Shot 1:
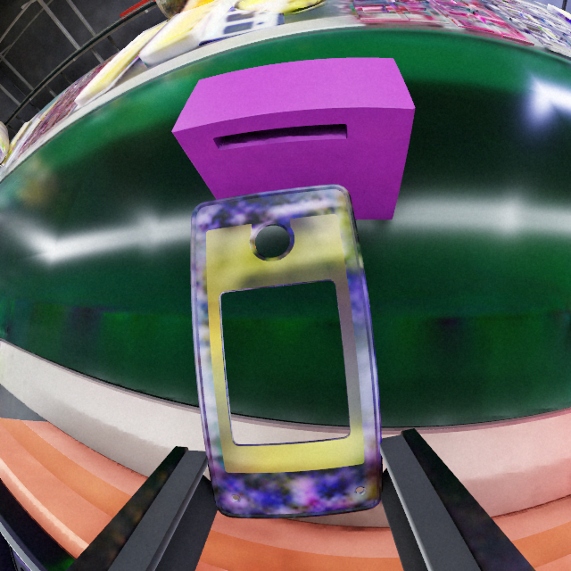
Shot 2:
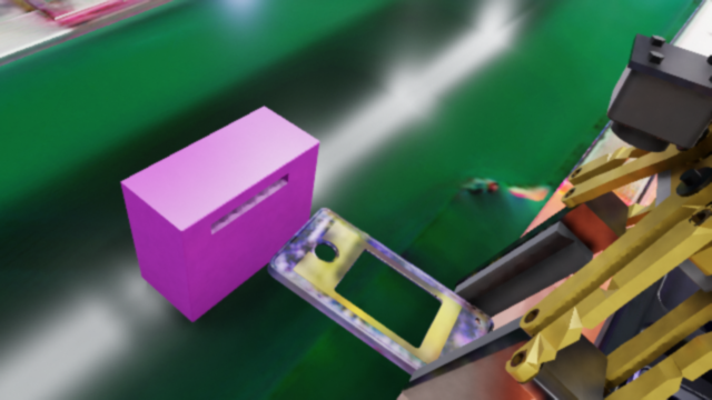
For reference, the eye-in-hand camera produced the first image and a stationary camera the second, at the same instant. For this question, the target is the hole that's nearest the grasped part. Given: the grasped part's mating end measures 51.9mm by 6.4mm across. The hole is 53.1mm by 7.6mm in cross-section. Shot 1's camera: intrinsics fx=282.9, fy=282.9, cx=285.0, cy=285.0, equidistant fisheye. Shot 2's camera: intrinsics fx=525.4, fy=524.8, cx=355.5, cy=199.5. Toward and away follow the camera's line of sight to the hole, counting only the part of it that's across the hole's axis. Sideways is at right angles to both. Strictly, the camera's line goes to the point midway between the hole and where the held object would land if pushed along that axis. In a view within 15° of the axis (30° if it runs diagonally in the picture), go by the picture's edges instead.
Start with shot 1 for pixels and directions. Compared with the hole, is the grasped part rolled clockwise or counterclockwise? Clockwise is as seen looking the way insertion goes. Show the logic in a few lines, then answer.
Across its leading end, its midline runs from [198, 206] to [342, 187]
Matched to the hole, that would run from [201, 210] to [343, 182]
So it's rolled about 7° clockwise
Answer: Clockwise

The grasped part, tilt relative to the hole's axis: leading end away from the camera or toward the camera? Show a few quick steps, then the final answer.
If it were straight, the grasped part would be seen about 53° from end-on
It's seen about 60° from end-on
Its rear end leans 60 - 53 = 7° away from the camera, so its leading end points toward the camera
Answer: Toward
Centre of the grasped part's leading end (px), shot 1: [268, 195]
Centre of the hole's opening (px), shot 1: [278, 135]
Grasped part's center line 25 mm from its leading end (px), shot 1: [275, 267]
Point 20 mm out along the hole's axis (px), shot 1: [273, 172]
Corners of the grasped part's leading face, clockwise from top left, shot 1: [194, 202], [343, 182], [341, 192], [201, 210]
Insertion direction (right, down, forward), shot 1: [0.08, -0.94, 0.33]
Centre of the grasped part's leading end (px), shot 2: [295, 235]
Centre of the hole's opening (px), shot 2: [252, 202]
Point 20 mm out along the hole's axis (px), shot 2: [281, 223]
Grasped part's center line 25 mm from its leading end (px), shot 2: [337, 264]
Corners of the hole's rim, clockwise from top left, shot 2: [210, 224], [288, 172], [287, 183], [211, 235]
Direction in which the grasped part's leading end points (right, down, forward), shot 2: [-0.83, -0.54, 0.14]
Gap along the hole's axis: 30.1 mm
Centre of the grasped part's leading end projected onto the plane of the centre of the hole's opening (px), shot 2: [251, 203]
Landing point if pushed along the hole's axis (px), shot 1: [277, 136]
